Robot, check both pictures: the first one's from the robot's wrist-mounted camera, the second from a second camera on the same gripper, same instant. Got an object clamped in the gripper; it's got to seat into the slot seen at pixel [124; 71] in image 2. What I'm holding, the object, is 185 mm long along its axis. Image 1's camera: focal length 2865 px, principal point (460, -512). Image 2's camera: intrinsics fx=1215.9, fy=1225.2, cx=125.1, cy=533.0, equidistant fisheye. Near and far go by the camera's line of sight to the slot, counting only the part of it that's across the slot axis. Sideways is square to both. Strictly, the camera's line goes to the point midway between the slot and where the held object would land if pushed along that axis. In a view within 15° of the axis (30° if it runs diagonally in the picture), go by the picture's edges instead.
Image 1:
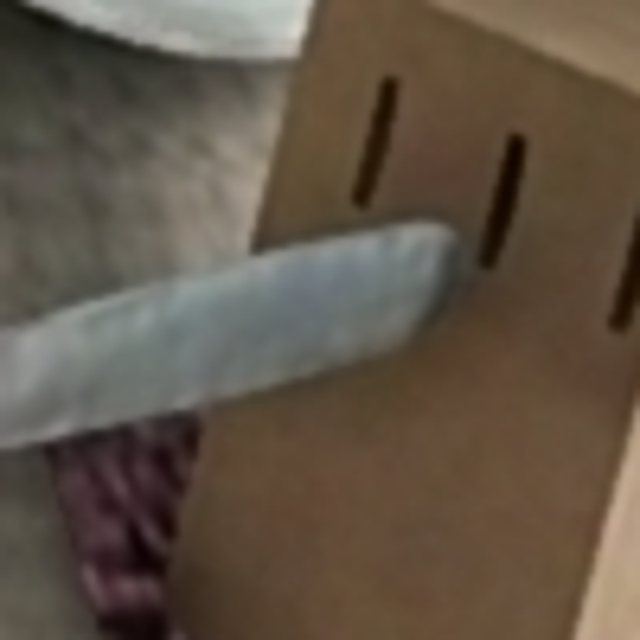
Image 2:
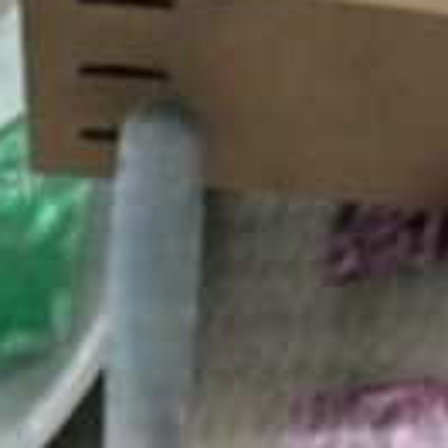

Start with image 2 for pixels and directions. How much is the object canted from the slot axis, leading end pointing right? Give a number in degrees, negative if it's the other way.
-1
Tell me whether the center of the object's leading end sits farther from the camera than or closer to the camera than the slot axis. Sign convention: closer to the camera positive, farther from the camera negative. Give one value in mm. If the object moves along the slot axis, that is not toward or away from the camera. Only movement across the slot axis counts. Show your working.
Image 2: leading end at (164, 96), slot at (124, 71)
Image 1: leading end at (462, 272), slot at (504, 202)
Let g be the gap along the axis, d the offset away from image 2's camera, and s the offset to the right in image 2
s ≈ 6.6 mm
In image 2 it looks 3.0 mm out along the axis: 0.71 g + 0.71 d - 0.02 s = 3.0
In image 1 it looks 4.5 mm across the axis (down is positive): -0.69 d + 0.72 s = 4.5
Solving: g = 4.0 mm, d = 0.4 mm
So: -0.4
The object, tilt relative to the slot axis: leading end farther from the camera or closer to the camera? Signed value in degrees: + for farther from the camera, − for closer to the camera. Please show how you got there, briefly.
If it were straight, the object would be seen about 46° from end-on
It's seen about 56° from end-on
Its rear end leans 56 - 46 = 10° farther from the camera, so its leading end points closer to the camera
So: -10
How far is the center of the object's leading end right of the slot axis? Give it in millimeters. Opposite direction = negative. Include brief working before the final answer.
Leading end at (164, 96), slot at (124, 71)
Gap along the axis ≈ 4.2 mm
Pushed straight in, it lands at (166, 77)
Its miss has a component of 42.4 px right
Scale that way ≈ 6.48 px/mm
Offset = 42.4 / 6.48 = 6.5 mm
So: 6.5
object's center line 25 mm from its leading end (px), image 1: (284, 318)
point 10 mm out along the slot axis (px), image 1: (453, 224)
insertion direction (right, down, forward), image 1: [0.50, 0.01, 0.87]
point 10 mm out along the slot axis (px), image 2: (118, 118)
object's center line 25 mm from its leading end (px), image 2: (155, 240)
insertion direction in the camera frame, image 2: [0.08, -0.91, 0.40]
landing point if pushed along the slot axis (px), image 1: (483, 262)
